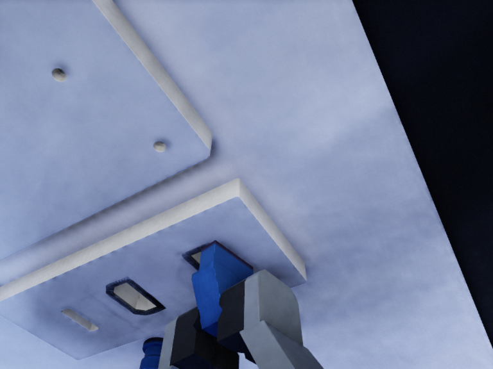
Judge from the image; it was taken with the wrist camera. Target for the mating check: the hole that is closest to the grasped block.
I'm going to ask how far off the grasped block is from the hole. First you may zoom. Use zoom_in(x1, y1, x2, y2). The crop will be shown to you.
zoom_in(160, 170, 310, 320)
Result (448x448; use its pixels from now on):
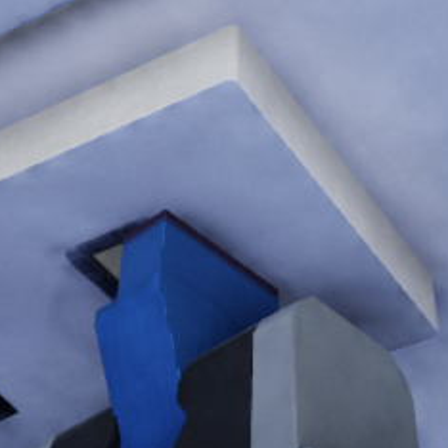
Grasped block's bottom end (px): [202, 263]
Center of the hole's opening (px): [162, 292]
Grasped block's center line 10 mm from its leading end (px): [200, 336]
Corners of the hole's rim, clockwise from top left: [88, 257], [143, 234], [233, 326], [179, 345]
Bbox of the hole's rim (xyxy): [88, 234, 233, 345]
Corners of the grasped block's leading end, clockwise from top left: [122, 236], [165, 208], [279, 290], [237, 314]
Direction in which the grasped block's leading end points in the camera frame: [-0.01, -0.63, 0.78]
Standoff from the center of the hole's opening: 4.0 mm
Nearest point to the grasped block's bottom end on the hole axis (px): [160, 319]
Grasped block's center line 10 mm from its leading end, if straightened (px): [199, 337]
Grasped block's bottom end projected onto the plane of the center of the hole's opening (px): [204, 236]
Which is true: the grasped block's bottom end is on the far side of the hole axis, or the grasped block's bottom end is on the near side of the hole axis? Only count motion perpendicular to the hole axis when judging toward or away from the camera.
Near side
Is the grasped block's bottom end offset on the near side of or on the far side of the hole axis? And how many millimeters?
Near side, 10.4 mm
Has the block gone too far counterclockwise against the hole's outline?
Yes
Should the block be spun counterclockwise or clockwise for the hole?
Clockwise
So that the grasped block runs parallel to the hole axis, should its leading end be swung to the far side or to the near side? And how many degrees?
Near side, 1°
